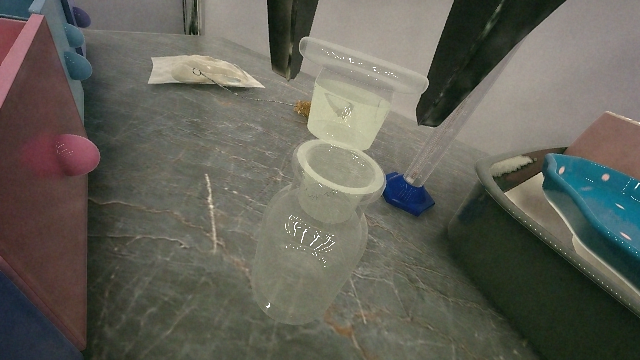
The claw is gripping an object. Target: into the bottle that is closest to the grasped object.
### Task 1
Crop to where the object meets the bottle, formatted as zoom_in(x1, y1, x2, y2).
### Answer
zoom_in(240, 30, 430, 220)
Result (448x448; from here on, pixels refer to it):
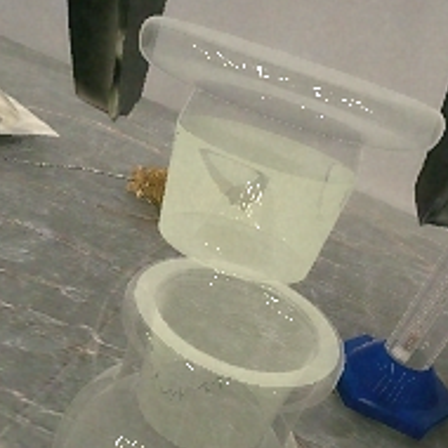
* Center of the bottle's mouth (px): (239, 314)
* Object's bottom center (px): (234, 245)
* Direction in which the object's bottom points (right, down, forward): [-0.27, 0.81, 0.52]
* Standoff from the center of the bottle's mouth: 8.9 mm
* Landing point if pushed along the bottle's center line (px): (215, 296)

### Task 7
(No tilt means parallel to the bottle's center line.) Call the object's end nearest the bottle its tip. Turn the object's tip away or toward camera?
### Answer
away

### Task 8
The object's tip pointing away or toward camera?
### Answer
toward

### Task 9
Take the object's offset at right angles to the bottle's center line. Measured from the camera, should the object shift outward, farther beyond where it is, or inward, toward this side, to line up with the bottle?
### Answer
Inward

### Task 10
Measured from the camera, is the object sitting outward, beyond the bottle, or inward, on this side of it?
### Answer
Outward
